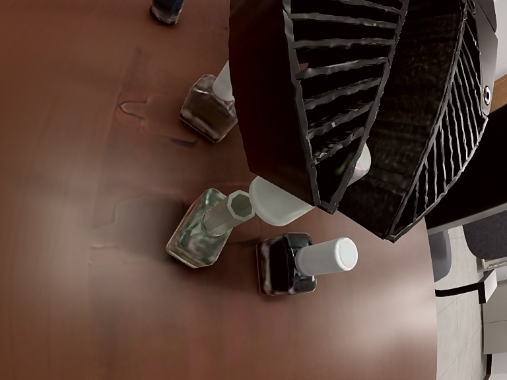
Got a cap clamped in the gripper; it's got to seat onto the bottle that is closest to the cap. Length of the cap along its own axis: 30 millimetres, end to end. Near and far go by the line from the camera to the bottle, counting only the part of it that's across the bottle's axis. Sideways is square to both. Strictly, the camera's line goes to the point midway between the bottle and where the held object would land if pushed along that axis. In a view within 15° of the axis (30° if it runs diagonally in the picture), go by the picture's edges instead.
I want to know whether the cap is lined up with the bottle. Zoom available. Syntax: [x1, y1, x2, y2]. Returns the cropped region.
[170, 150, 310, 290]
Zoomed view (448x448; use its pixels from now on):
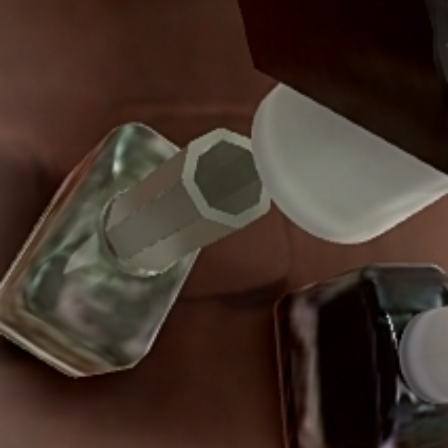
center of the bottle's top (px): (229, 177)
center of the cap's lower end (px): (330, 159)
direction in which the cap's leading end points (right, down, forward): [-0.49, 0.44, 0.75]
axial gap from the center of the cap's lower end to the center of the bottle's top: 23.4 mm
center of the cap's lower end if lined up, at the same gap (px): (342, 107)
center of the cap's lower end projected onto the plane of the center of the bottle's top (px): (216, 221)
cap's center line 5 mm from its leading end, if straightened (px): (362, 141)
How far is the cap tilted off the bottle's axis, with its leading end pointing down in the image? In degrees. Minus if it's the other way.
5.7
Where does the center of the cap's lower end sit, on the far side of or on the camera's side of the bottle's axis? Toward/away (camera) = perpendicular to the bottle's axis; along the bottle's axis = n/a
camera's side
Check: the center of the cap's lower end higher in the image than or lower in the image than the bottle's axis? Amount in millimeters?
lower, 3.6 mm
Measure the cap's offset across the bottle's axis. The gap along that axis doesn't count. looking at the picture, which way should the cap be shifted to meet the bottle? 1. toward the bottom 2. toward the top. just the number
2
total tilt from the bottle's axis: 7.2 degrees
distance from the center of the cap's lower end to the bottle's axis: 5.6 mm
